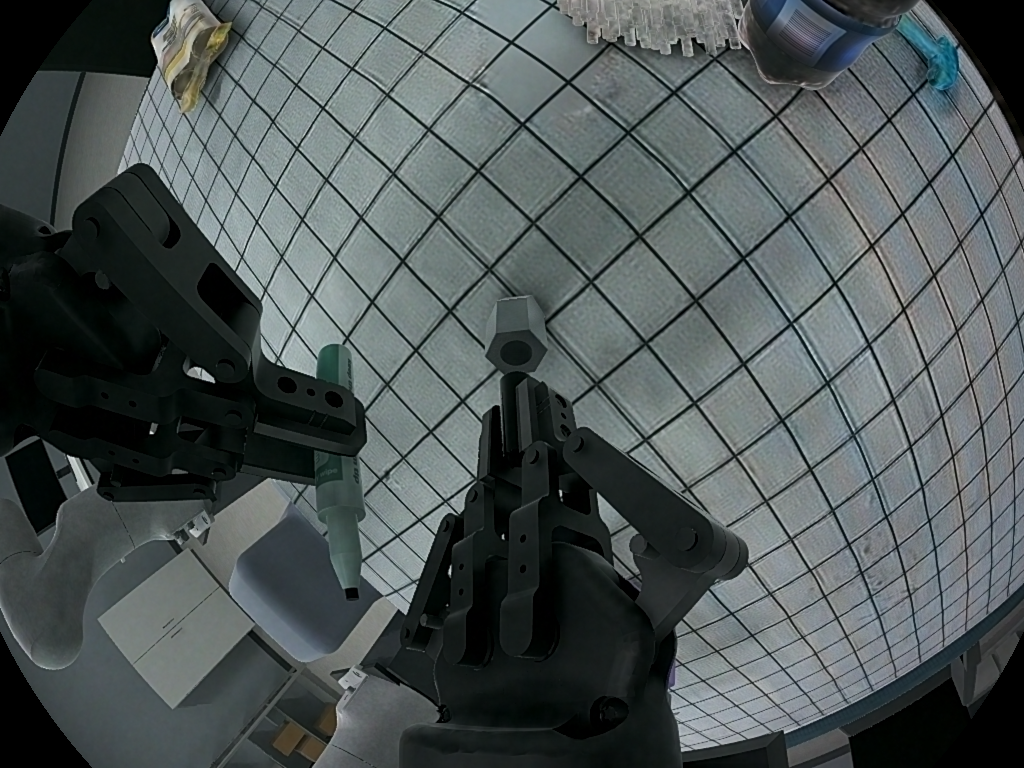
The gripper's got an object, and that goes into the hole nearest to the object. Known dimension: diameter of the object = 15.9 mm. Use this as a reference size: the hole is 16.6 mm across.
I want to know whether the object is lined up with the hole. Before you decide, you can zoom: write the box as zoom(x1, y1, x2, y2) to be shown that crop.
zoom(410, 290, 620, 500)
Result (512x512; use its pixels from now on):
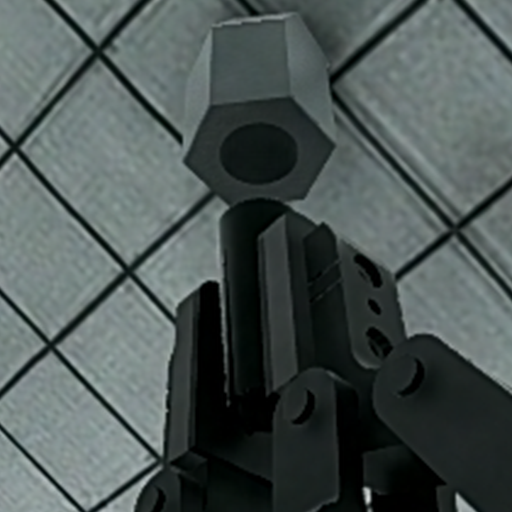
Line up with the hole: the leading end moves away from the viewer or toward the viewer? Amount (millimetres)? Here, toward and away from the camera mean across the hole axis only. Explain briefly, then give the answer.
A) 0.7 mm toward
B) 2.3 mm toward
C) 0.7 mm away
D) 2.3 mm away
Leading end at (259, 227), hole at (259, 154)
Gap along the axis ≈ 24.8 mm
Pushed straight in, it lands at (256, 145)
Its miss has a component of 8.7 px toward the viewer
Scale that way ≈ 3.76 px/mm
Offset = 8.7 / 3.76 = 2.3 mm
Final answer: D
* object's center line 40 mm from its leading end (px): (270, 402)
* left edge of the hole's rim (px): (219, 155)
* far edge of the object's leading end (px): (260, 257)
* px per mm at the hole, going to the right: 4.8
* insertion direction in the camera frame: [-0.01, -0.69, 0.73]
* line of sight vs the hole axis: 39 deg
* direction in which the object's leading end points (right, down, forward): [-0.04, -0.69, 0.72]
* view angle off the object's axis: 44 deg
